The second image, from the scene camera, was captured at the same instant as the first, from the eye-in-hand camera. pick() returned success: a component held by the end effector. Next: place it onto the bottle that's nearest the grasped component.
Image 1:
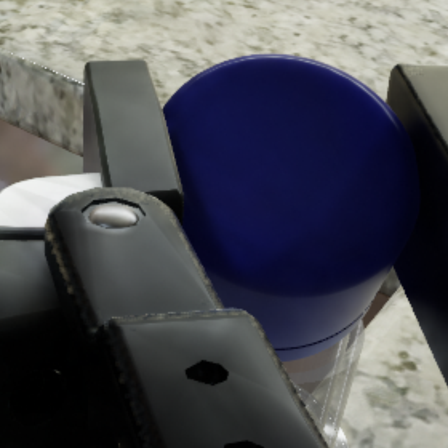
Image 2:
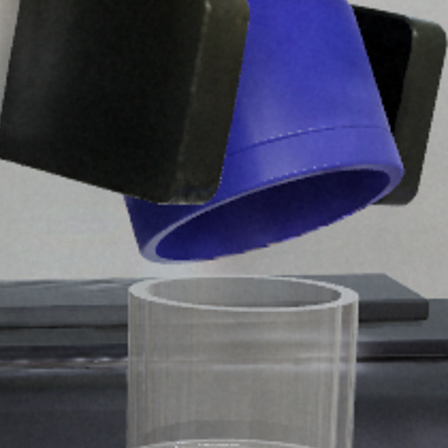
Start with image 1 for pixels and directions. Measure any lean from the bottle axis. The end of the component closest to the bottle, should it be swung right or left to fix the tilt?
It should be swung right.
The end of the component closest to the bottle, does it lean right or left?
It leans left.
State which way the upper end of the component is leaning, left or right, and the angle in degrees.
Right, 4 degrees
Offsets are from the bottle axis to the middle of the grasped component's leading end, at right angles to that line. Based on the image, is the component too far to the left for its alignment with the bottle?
Yes
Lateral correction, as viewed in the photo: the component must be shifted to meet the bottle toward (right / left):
Right
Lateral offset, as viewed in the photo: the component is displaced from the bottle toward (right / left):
Left
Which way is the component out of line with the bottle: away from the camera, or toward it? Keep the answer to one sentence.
It is out of line away from the camera.
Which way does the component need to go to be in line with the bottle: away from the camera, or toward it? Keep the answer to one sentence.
It needs to go toward the camera.
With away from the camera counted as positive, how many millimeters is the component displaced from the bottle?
1.7 mm
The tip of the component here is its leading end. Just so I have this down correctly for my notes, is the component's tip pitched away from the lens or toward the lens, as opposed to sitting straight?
Away
